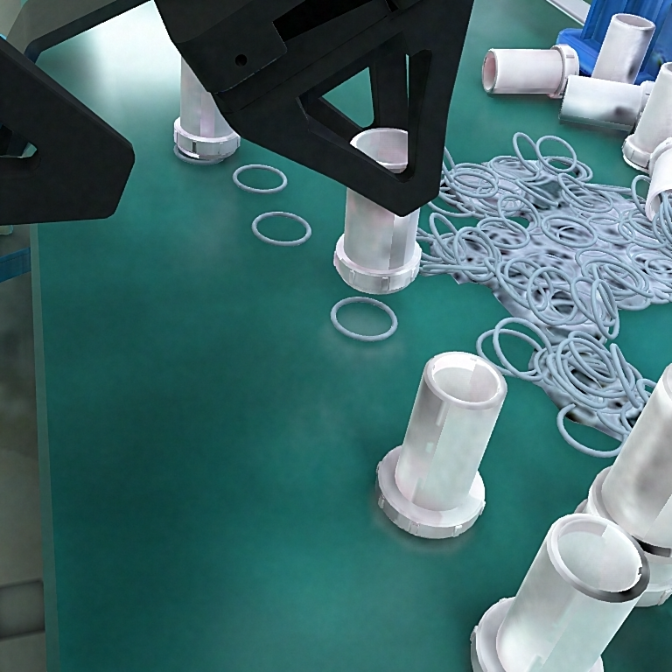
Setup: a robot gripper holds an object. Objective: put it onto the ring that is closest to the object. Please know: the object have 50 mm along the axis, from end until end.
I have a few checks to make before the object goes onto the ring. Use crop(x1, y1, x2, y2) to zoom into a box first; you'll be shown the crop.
crop(250, 130, 530, 410)
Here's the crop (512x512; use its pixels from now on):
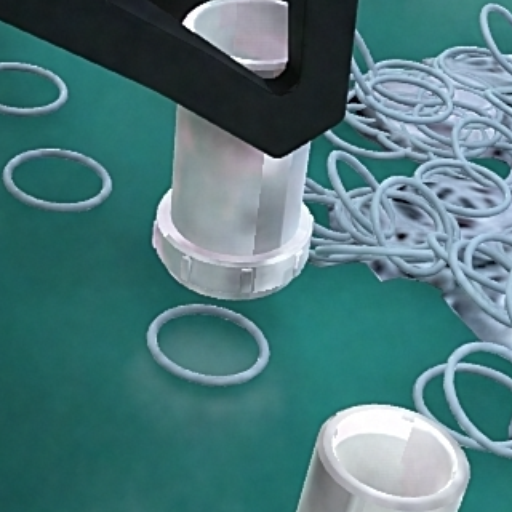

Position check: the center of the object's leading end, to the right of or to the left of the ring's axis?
right

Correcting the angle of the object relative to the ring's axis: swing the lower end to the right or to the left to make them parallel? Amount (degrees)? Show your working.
Lower end at (230,258)
50 mm back along its center line: (253,30)
If it were straight, that would be at (279,24)
The difference has a component of 23.7 px to the left
At about 5.78 px/mm, that's 23.7 / 5.78 = 4.1 mm
Its back end leans asin(4.1 / 50) = 5° that way, so its lower end points to the right
Answer: 5° left

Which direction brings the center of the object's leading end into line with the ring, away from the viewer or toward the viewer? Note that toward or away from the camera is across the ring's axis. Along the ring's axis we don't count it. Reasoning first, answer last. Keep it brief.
Lower end at (230,258), ring at (209,341)
Gap along the axis ≈ 12.0 mm
Pushed straight on, it lands at (220,307)
Its miss has a component of 35.2 px away from the viewer
Scale that way ≈ 3.02 px/mm
Offset = 35.2 / 3.02 = 11.7 mm
Answer: toward

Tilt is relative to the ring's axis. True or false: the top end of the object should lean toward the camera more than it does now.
False

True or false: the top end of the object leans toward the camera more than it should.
True
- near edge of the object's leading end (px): (222,301)
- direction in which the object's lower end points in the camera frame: [-0.04, 0.73, 0.68]
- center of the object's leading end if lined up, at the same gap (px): (219,291)
